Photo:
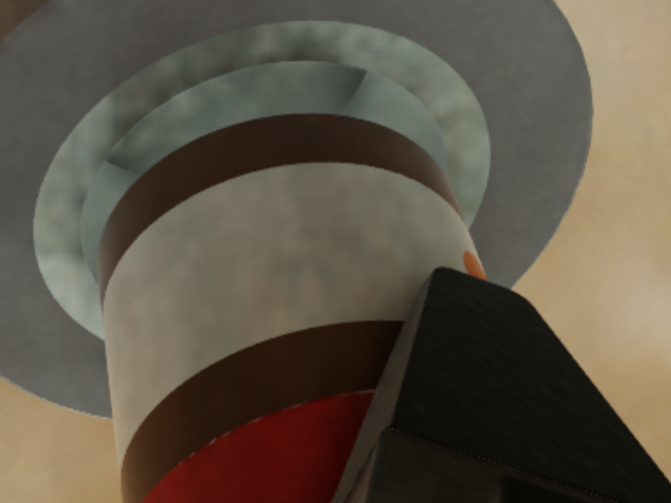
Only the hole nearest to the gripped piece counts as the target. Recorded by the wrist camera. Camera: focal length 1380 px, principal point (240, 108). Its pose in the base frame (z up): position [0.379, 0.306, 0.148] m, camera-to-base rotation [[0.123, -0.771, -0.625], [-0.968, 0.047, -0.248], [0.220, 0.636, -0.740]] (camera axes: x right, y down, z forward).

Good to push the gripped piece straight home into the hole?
Not yet. Swing the gripped piece's tail end 4° to the right, pivoting on its leading end. Then push it straight in.

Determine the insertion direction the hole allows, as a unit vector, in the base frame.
[0.00, 0.00, -1.00]

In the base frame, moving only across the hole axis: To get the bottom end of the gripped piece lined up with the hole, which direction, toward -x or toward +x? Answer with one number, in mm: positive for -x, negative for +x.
0.4

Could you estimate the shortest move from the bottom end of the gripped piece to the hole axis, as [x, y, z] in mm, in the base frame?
[-0.4, -0.3, 0.0]
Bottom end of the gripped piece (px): (276, 239)
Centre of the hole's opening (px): (268, 210)
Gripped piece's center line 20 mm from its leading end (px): (308, 369)
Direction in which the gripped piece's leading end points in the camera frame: [-0.16, -0.65, 0.74]

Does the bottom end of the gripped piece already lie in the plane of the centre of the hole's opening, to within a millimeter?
No
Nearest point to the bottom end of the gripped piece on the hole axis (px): (278, 241)
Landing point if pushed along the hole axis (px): (265, 208)
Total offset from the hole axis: 0.5 mm
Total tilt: 4°
